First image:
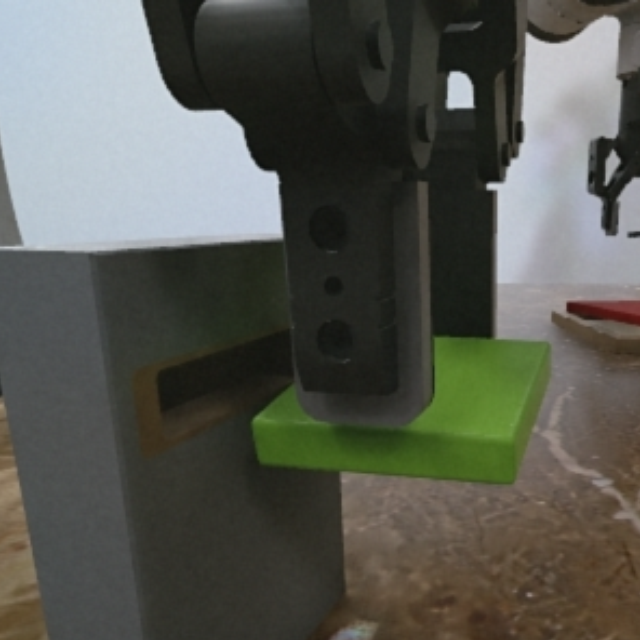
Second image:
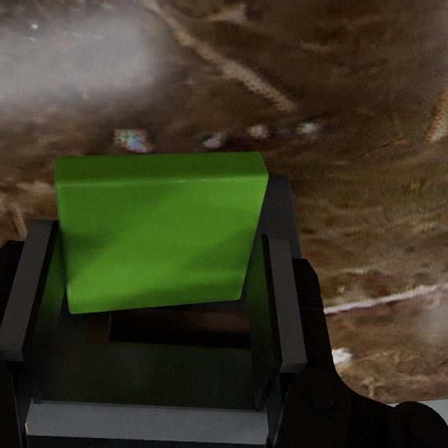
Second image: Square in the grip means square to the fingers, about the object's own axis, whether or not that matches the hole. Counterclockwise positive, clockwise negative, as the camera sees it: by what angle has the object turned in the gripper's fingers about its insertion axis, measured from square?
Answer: 10°

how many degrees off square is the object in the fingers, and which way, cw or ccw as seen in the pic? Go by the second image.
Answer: 10° ccw

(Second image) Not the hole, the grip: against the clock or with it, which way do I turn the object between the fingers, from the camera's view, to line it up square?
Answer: with

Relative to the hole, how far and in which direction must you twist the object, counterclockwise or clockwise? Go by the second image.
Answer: Twist it 10° clockwise.

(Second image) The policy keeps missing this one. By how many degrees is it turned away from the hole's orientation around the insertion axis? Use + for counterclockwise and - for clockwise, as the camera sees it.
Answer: 10°

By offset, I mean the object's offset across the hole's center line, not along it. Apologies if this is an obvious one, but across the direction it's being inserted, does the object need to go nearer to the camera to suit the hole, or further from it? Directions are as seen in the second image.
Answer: nearer

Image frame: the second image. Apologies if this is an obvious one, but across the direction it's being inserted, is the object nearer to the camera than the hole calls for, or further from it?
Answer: further

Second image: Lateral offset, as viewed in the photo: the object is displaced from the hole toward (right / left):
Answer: Left
